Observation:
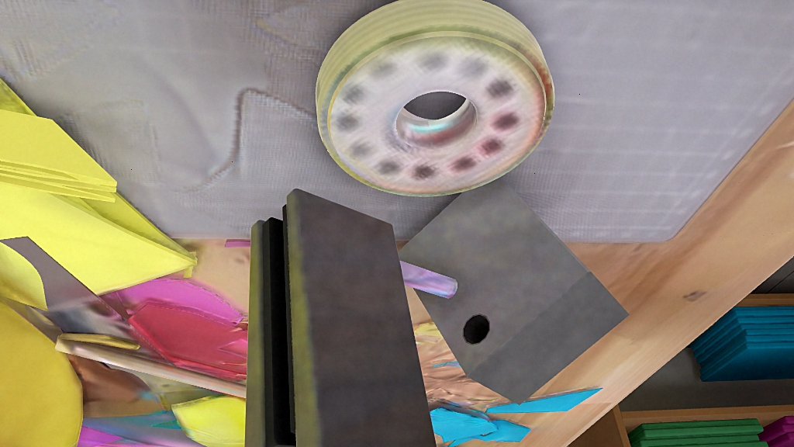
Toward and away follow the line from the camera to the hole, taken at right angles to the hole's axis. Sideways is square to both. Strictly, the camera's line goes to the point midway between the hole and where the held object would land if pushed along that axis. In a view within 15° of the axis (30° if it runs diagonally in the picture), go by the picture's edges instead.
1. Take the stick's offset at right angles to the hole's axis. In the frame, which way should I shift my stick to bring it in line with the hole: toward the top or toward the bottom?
bottom
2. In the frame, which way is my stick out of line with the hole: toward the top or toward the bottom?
top
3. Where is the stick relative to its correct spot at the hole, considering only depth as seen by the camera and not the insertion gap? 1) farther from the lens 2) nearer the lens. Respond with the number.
1
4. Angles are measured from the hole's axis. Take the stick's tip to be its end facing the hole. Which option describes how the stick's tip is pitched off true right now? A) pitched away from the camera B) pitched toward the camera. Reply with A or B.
B
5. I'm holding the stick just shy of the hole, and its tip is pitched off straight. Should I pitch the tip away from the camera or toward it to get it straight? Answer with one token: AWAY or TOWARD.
AWAY
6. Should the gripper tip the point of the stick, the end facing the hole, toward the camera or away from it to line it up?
Away from it
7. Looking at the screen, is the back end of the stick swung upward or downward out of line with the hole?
downward
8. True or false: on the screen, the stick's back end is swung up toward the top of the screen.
False
